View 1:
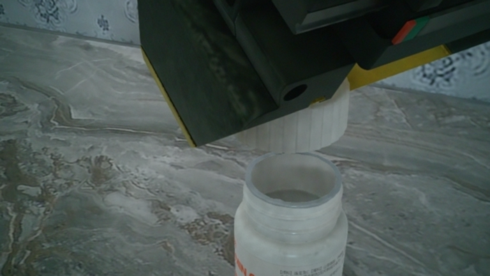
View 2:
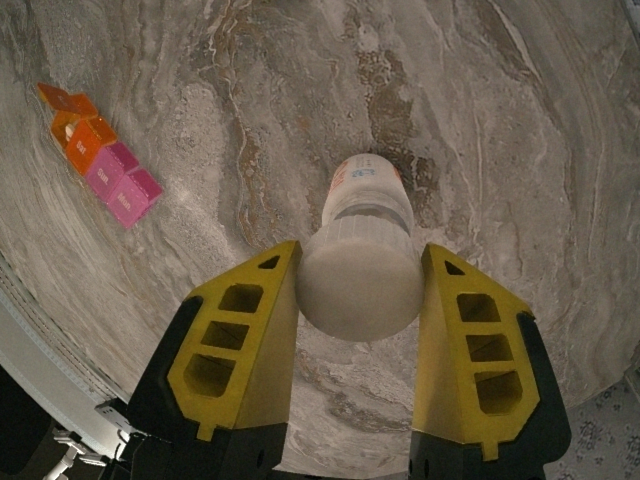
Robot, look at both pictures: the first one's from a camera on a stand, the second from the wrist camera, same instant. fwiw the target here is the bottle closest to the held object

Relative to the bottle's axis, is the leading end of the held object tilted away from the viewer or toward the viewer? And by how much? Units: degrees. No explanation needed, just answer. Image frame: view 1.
away, 0.7°
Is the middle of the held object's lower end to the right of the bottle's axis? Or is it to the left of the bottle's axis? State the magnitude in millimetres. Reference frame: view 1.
left, 3.5 mm
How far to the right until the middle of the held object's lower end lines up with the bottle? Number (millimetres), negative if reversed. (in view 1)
3.5
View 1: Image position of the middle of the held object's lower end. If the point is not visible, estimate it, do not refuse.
(286, 120)
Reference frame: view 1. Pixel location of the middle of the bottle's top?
(293, 175)
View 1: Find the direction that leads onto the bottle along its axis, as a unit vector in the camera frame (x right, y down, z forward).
[0.00, 0.85, 0.53]
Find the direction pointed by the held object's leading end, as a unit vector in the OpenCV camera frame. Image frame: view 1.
[0.01, 0.84, 0.54]
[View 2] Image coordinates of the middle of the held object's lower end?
(360, 270)
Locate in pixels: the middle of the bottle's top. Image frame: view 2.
(368, 243)
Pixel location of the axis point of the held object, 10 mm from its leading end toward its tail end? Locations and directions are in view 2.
(360, 287)
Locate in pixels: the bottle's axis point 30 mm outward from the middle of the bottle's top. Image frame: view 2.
(368, 286)
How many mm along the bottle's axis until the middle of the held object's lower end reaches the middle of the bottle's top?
23.3 mm
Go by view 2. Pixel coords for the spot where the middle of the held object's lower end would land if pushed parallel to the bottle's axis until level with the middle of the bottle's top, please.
(361, 239)
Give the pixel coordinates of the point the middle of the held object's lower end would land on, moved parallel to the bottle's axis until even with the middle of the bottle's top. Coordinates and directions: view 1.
(283, 175)
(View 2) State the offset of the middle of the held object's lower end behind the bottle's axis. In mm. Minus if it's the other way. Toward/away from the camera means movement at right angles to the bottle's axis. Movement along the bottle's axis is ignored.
-2.1
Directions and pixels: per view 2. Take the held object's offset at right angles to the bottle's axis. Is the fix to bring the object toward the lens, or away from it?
Away from the lens, 2.1 mm.
